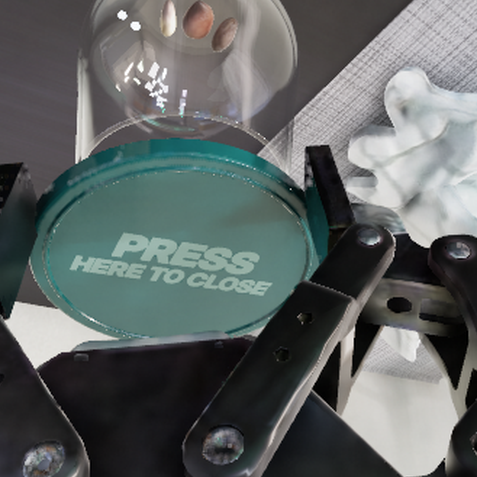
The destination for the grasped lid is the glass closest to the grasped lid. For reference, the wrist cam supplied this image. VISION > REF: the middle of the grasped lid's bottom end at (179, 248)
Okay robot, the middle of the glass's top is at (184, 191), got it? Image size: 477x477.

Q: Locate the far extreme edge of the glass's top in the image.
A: (180, 253)

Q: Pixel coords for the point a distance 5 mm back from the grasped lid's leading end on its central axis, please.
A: (179, 261)

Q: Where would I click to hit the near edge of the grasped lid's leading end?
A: (185, 137)

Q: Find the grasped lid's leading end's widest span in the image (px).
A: 290 px

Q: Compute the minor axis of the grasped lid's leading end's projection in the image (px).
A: 193 px

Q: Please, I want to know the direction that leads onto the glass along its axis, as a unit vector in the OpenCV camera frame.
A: [-0.07, -0.72, 0.69]

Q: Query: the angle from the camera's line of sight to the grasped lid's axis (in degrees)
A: 48°

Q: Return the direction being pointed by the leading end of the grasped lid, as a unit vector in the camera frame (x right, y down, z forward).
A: [-0.11, -0.64, 0.76]

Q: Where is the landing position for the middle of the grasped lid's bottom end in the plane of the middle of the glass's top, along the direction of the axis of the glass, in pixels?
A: (183, 190)

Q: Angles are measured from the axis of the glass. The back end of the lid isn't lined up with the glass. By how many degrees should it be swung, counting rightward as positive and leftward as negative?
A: -2°

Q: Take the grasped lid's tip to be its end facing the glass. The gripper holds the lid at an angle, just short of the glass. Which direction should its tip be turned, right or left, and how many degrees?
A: Right, 2 degrees

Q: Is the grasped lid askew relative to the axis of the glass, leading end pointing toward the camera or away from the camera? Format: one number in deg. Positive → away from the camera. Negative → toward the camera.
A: 6

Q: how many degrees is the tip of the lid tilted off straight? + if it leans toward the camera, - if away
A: -6°
